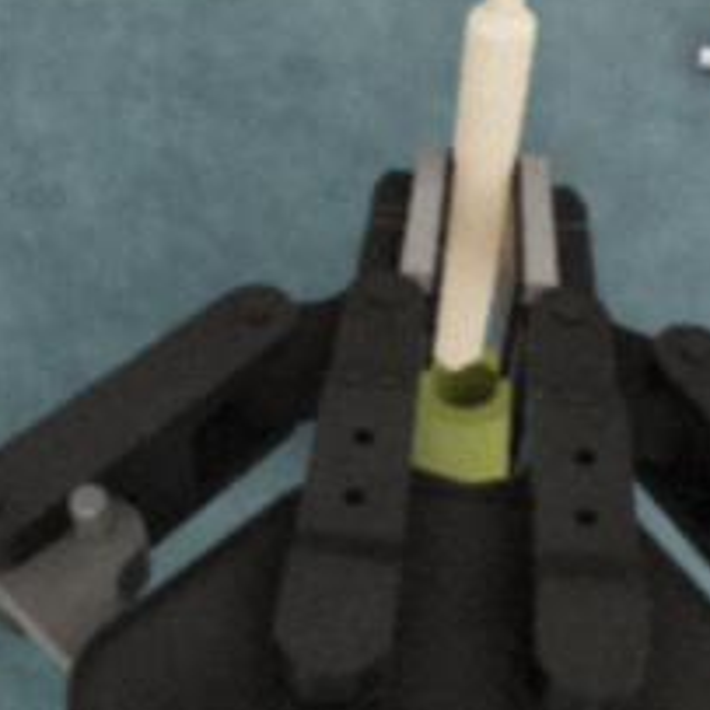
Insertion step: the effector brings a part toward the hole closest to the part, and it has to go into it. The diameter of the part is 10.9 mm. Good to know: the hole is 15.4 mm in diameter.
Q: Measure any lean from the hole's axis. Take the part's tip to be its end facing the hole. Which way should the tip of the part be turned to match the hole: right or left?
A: Right
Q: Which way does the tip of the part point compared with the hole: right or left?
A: Left
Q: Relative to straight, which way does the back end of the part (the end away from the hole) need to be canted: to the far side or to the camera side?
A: Far side
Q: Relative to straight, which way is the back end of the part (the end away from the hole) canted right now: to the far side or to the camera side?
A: Camera side
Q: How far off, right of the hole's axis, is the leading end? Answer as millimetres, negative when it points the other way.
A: -2.9
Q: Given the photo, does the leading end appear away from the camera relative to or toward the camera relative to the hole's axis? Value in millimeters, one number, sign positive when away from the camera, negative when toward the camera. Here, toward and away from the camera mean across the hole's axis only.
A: -3.3
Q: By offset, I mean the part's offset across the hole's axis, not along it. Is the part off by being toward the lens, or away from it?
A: Toward the lens, 3.3 mm.
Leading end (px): (453, 364)
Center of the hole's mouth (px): (465, 383)
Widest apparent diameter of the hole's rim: 68 px
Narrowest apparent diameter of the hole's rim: 49 px
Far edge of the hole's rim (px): (466, 359)
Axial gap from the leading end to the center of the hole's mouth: 9.8 mm
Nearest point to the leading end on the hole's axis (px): (466, 354)
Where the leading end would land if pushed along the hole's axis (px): (452, 393)
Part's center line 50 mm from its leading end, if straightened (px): (457, 183)
